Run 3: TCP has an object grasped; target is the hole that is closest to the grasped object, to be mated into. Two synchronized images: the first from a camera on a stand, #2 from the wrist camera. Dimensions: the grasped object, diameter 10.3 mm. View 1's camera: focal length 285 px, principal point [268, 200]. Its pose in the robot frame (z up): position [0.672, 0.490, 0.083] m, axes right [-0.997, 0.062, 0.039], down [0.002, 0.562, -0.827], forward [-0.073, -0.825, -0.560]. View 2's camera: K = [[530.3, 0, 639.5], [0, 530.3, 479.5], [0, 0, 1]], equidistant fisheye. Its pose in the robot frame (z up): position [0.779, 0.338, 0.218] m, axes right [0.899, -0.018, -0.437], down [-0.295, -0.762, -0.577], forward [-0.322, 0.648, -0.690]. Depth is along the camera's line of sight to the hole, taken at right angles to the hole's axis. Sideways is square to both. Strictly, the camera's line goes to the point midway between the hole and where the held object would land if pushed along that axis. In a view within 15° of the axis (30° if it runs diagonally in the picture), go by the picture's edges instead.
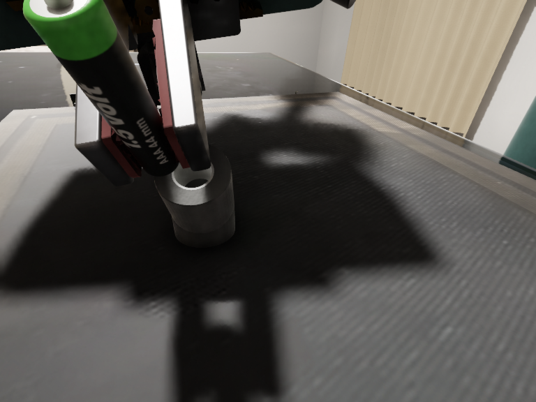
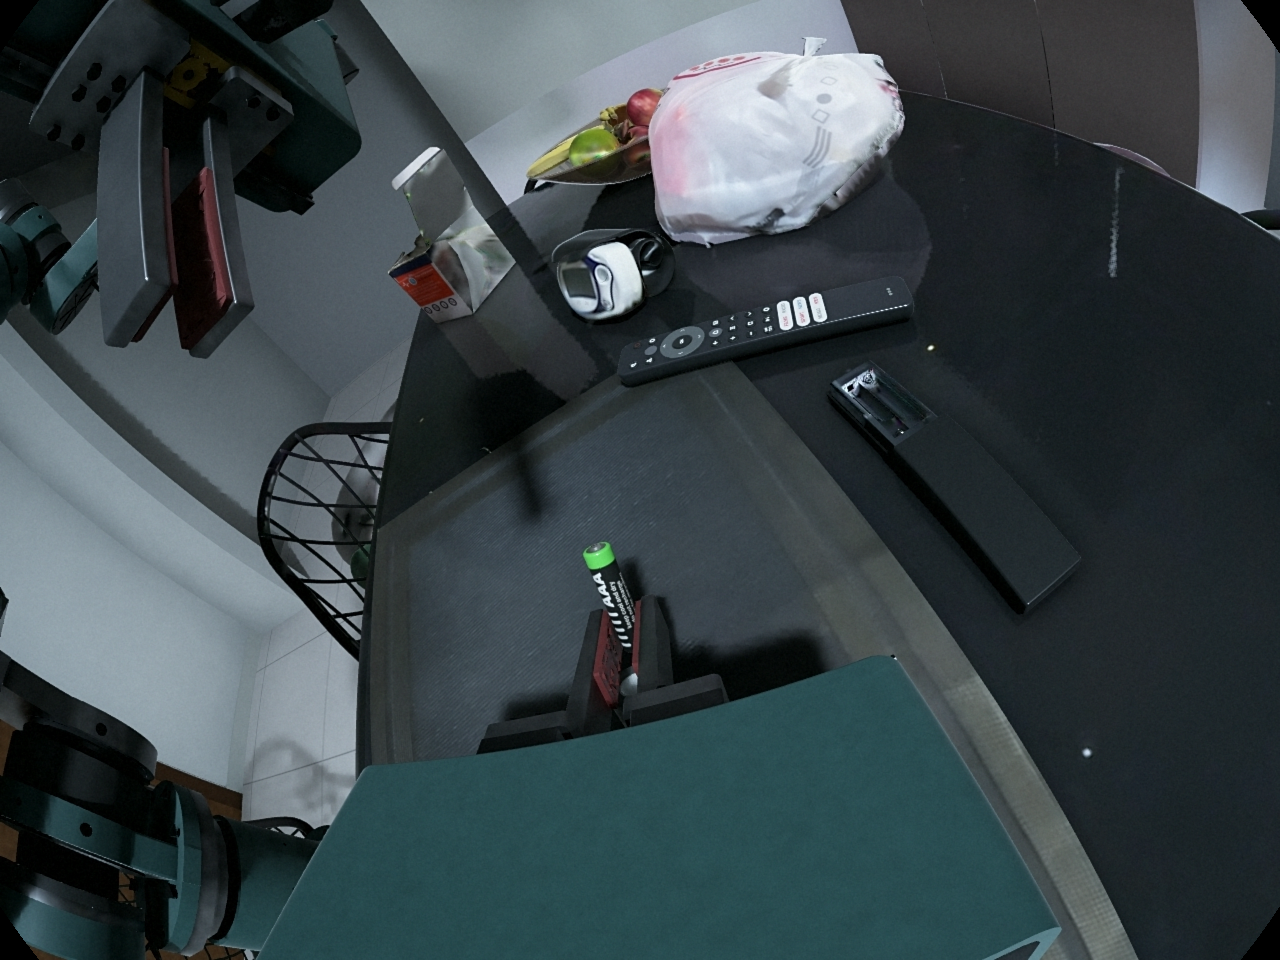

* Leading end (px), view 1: [161, 161]
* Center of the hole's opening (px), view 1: [193, 171]
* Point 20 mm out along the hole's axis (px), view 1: [180, 130]
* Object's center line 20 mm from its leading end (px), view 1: [131, 112]
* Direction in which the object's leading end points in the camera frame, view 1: [-0.02, 0.39, 0.92]
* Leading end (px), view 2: [636, 645]
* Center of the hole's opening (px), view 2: [635, 684]
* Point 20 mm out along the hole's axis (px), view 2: [614, 647]
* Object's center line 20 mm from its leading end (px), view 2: [618, 602]
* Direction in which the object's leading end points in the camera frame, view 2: [0.33, 0.91, 0.24]
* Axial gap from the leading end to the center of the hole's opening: 14.3 mm
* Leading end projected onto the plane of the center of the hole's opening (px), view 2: [651, 671]
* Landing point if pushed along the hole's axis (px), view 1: [173, 187]

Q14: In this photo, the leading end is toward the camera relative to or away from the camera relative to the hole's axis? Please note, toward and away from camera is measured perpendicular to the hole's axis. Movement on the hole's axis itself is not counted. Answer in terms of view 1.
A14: Toward

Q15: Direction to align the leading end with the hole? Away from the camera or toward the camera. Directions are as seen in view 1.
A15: Away

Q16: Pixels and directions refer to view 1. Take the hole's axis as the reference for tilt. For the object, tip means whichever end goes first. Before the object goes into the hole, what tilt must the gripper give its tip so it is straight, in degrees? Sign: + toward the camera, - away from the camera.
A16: +4°

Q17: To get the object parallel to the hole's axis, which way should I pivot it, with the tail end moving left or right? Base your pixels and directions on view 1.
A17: Right

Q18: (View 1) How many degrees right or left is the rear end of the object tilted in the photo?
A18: 4° left.

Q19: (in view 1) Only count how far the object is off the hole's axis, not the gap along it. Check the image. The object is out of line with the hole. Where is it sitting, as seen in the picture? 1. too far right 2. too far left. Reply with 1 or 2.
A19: 2

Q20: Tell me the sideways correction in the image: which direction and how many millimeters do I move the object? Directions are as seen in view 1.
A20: Right, 7.5 mm

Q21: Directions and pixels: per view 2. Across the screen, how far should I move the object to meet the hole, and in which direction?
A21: 7.9 mm to the left
